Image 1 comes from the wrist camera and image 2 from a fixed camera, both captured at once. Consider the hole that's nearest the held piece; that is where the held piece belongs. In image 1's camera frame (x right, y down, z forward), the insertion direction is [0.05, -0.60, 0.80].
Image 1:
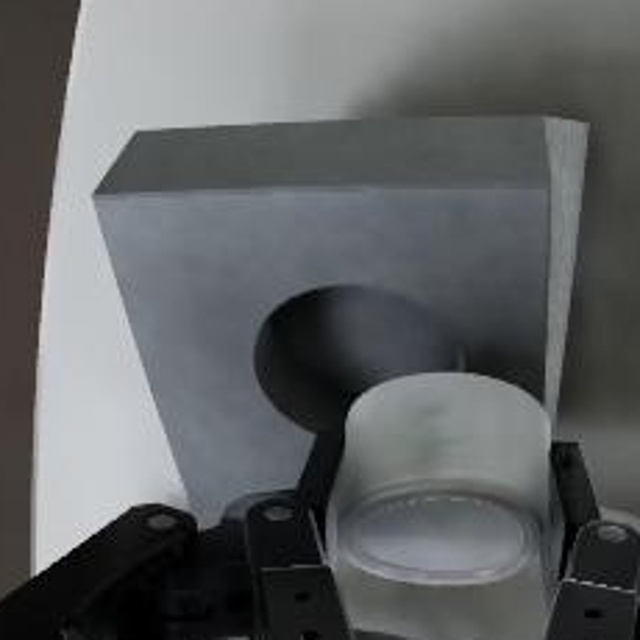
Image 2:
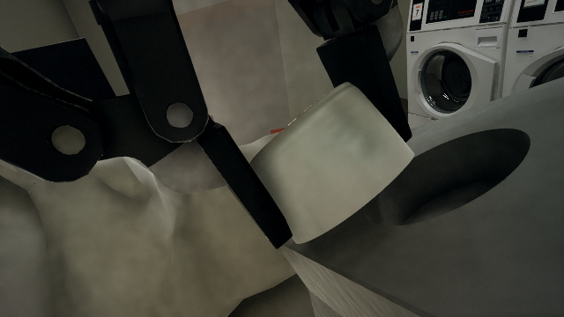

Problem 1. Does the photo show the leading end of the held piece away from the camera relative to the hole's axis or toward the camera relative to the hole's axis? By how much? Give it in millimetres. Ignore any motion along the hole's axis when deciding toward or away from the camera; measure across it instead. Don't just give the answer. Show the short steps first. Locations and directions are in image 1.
Image 1: leading end at (448, 434), hole at (358, 371)
Image 2: leading end at (351, 199), hole at (431, 174)
Let g be the gap along the axis, d the offset away from image 1's camera, and s the offset to the right in image 1
s ≈ 20.5 mm
In image 1 it looks 10.3 mm out along the axis: 0.67 g + 0.74 d - 0.06 s = 10.3
In image 2 it looks 4.5 mm out along the axis: 0.93 g + 0.3 d - 0.2 s = 4.5
Solving: g = 6.0 mm, d = 10.2 mm
Final answer: 10.2 mm away
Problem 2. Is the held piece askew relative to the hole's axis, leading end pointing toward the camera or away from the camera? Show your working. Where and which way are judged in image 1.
If it were straight, the held piece would be seen about 46° from end-on
It's seen about 55° from end-on
Its back end leans 55 - 46 = 9° away from the camera, so its leading end points toward the camera
Final answer: Toward
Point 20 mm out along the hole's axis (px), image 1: (347, 438)
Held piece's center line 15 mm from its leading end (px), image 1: (445, 493)
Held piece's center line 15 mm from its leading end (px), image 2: (320, 160)
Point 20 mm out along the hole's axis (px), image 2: (392, 117)
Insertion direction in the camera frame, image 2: [0.58, 0.82, 0.05]
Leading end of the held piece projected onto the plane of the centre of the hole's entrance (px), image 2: (361, 214)
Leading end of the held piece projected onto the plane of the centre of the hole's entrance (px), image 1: (449, 415)
